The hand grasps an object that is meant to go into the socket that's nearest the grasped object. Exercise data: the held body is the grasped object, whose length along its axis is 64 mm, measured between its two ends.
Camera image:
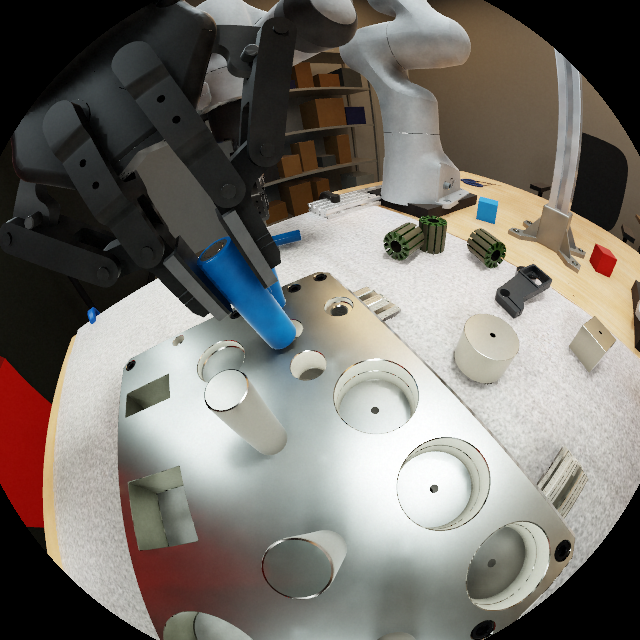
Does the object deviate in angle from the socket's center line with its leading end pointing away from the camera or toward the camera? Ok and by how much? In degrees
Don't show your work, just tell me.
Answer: Away, 2°
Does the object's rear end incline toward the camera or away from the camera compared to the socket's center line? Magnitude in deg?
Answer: Toward, 2°
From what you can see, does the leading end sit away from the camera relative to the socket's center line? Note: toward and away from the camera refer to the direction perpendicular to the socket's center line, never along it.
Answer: No
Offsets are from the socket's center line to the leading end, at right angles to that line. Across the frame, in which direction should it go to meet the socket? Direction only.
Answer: right
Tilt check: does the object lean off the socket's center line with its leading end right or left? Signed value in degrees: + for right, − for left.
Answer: +14
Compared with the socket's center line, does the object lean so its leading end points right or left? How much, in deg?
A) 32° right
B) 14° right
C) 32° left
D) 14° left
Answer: B
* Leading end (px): (282, 336)
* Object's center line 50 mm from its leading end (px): (230, 272)
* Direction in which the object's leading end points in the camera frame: [0.36, 0.60, 0.72]
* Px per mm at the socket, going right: 1.7
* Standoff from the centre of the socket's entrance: 3.3 mm
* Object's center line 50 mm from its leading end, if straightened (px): (255, 259)
